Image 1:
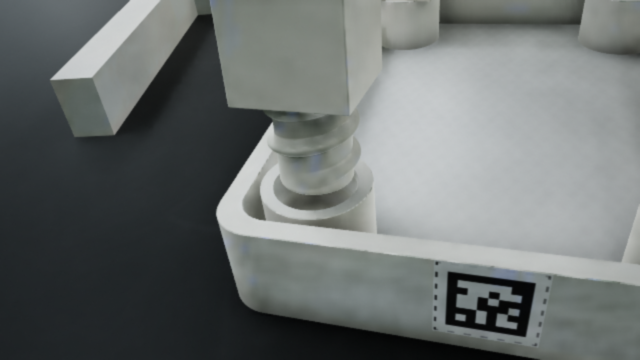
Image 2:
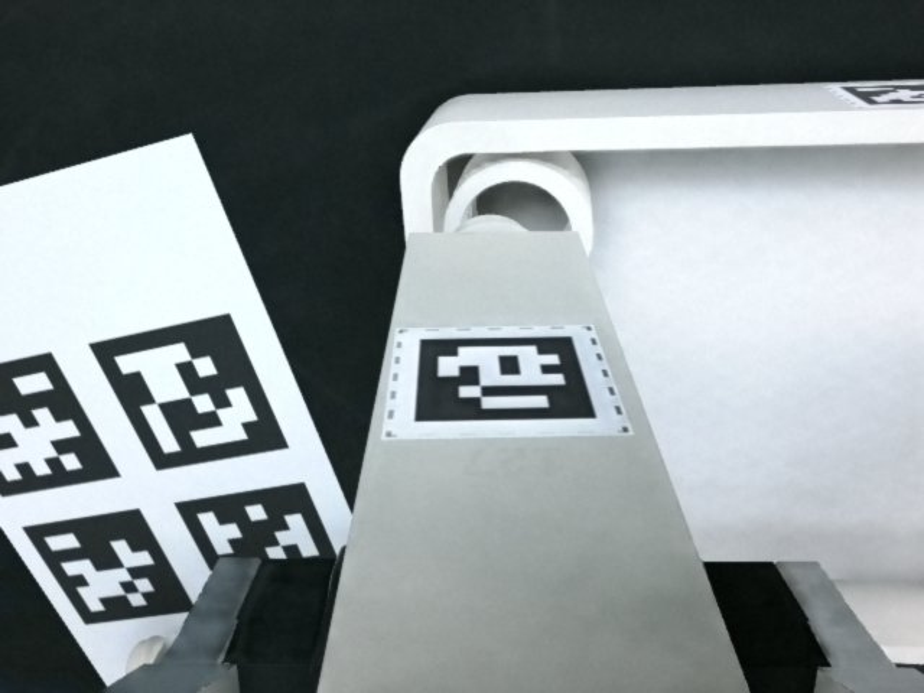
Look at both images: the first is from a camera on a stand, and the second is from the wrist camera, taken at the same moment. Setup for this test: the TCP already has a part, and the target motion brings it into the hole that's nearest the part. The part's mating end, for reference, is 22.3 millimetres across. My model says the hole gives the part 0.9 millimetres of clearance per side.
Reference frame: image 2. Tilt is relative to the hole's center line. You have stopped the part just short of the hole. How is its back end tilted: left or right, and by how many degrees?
Right, 6°
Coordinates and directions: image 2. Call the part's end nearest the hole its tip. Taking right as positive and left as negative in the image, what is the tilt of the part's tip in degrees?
-6°
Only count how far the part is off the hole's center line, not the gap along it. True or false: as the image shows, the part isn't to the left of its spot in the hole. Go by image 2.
False
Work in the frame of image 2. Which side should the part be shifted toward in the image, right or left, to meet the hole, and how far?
Right, 4.4 mm
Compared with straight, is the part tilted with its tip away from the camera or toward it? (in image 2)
It's tilted with its tip away from the camera.
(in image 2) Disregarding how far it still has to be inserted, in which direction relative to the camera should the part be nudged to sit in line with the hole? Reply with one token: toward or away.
toward
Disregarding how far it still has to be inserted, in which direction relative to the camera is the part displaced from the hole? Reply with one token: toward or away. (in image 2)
away
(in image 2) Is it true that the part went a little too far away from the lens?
Yes
